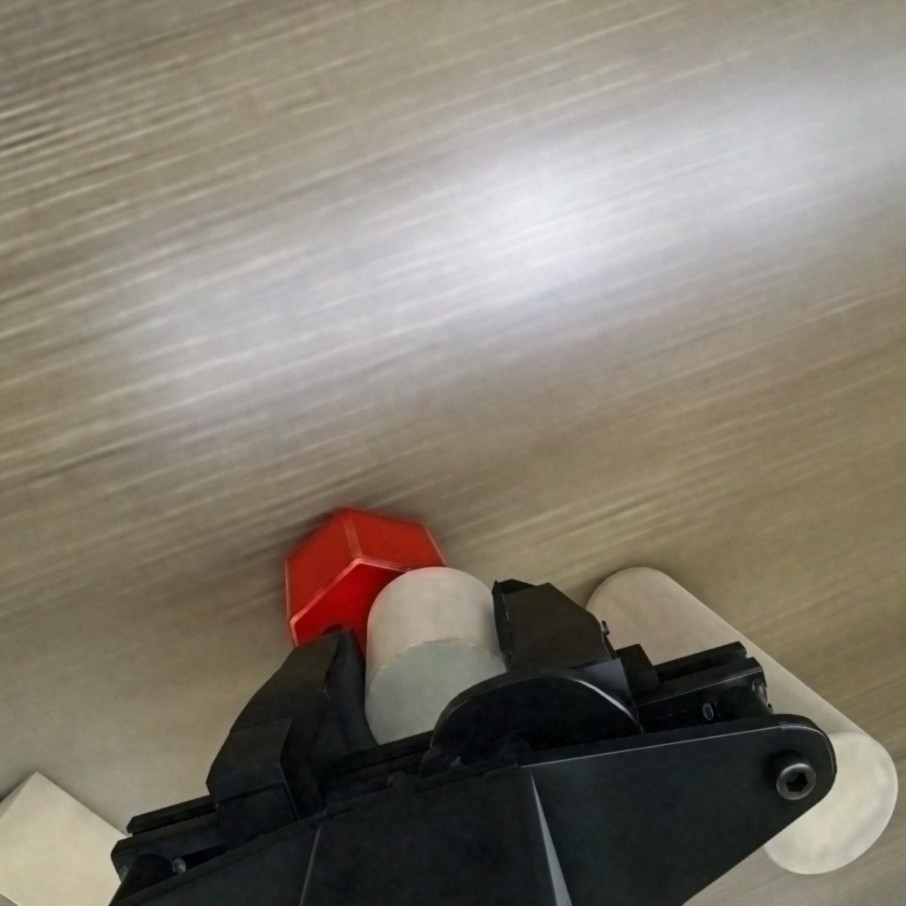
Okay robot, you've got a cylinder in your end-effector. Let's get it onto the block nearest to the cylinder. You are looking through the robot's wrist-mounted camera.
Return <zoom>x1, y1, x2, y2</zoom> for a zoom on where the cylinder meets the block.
<zoom>150, 370, 680, 900</zoom>
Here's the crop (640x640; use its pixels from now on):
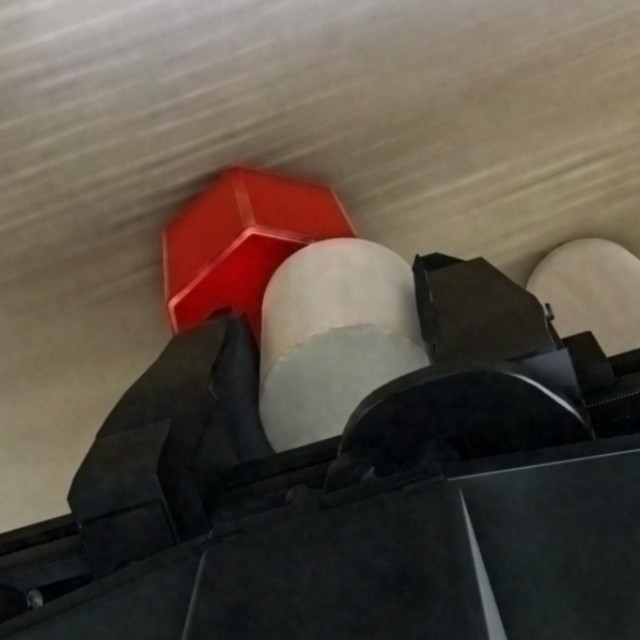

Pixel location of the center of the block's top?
[279, 330]

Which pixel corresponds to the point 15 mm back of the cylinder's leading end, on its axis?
[348, 356]

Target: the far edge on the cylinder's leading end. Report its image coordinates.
[365, 375]

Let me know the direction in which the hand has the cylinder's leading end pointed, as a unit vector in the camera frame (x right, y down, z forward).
[-0.07, -0.33, 0.94]

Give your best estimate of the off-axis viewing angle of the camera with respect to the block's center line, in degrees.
26

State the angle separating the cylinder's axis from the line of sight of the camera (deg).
31

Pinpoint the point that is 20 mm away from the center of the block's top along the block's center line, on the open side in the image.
[292, 382]

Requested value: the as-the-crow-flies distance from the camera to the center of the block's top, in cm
19.3 cm

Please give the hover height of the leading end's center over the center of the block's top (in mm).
5

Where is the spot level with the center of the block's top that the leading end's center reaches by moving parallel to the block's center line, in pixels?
[339, 297]

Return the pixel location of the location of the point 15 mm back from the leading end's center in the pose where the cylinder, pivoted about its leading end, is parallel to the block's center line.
[359, 346]

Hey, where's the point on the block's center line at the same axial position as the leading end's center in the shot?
[282, 342]

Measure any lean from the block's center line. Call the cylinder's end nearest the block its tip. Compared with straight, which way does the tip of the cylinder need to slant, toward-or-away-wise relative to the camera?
Away from the camera

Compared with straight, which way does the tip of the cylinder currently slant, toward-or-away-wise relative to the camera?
Toward the camera

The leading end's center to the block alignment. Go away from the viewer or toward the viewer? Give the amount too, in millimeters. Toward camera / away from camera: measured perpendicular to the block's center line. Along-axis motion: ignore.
2 mm away
